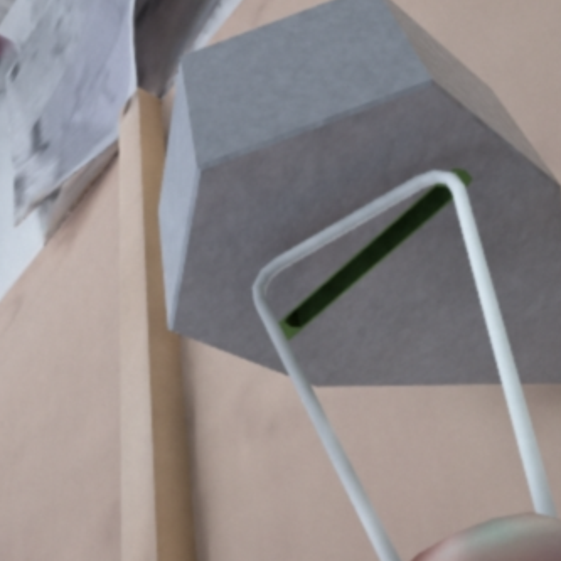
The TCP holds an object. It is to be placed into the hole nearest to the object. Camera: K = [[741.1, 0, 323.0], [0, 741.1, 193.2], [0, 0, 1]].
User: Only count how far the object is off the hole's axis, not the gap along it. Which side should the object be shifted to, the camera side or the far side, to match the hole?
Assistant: The far side, 13 mm.

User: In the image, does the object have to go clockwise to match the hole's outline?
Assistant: No.
